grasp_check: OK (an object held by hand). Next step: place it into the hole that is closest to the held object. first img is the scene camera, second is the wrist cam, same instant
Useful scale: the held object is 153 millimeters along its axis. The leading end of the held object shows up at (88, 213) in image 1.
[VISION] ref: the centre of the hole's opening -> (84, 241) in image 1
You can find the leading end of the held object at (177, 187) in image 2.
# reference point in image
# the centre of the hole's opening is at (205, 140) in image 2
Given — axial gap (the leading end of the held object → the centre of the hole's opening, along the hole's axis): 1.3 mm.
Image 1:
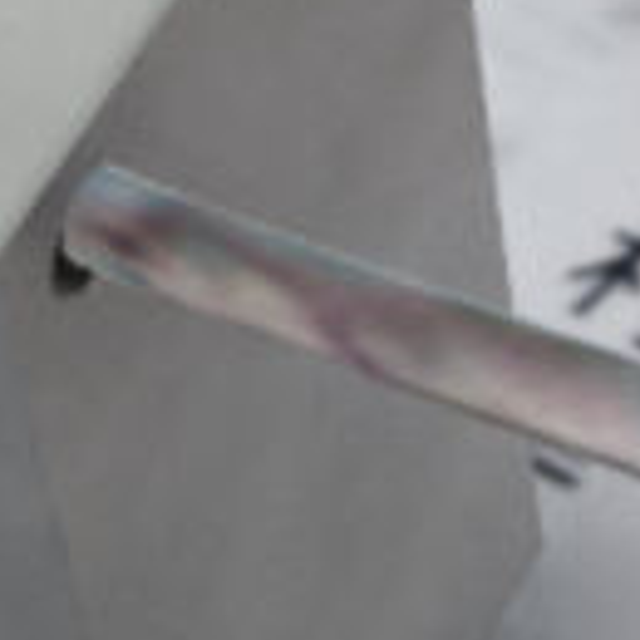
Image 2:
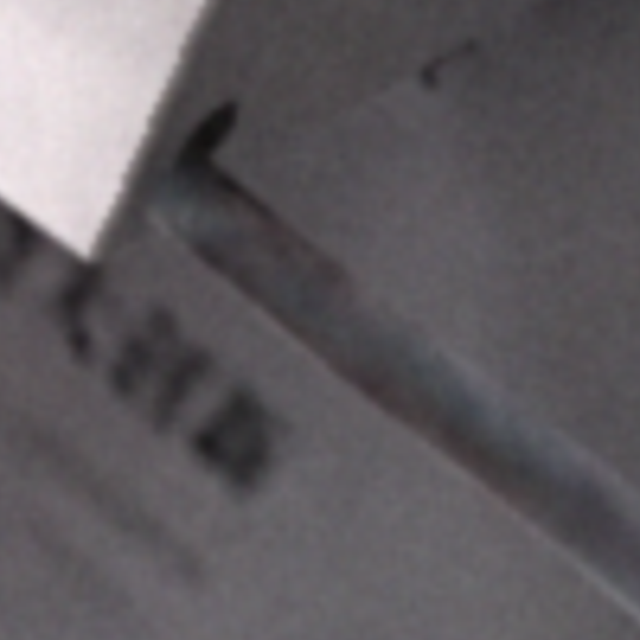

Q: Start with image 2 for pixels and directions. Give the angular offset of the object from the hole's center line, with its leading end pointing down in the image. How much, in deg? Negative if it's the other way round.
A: -2

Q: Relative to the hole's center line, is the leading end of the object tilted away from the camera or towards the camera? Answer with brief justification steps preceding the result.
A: If it were straight, the object would be seen about 72° from end-on
It's seen about 69° from end-on
Its back end leans 72 - 69 = 3° towards the camera, so its leading end points away from the camera
So: away

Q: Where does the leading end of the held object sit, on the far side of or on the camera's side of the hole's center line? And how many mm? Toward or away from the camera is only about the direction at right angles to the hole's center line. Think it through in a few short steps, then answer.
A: Image 2: leading end at (177, 187), hole at (205, 140)
Image 1: leading end at (88, 213), hole at (84, 241)
Let g be the gap along the axis, d the offset away from image 2's camera, and s the offset downward in image 2
s ≈ 3.1 mm
In image 2 it looks 0.4 mm out along the axis: 0.95 g + 0.31 d = 0.4
In image 1 it looks -1.3 mm across the axis (down is positive): 0.92 d + 0.4 s = -1.3
Solving: g = 1.3 mm, d = -2.8 mm
So: camera's side, 2.8 mm

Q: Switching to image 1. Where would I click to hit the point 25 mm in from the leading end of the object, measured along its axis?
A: (561, 387)

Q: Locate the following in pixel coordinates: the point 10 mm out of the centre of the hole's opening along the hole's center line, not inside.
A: (269, 317)

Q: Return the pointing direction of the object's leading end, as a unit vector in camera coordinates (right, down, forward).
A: [-0.87, -0.34, 0.34]

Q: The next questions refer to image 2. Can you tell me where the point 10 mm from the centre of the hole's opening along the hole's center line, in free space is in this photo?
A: (341, 239)

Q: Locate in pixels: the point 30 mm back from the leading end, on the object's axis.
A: (586, 508)

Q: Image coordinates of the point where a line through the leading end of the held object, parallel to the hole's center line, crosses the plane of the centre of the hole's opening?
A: (159, 174)

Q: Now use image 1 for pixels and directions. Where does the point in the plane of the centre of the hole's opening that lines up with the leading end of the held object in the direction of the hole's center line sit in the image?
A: (64, 203)

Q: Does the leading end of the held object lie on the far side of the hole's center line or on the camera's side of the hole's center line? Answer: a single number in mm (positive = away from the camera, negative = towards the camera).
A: -3.9

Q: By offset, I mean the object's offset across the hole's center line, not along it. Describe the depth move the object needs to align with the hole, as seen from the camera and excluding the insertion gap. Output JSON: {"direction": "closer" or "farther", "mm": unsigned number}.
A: {"direction": "farther", "mm": 3.9}
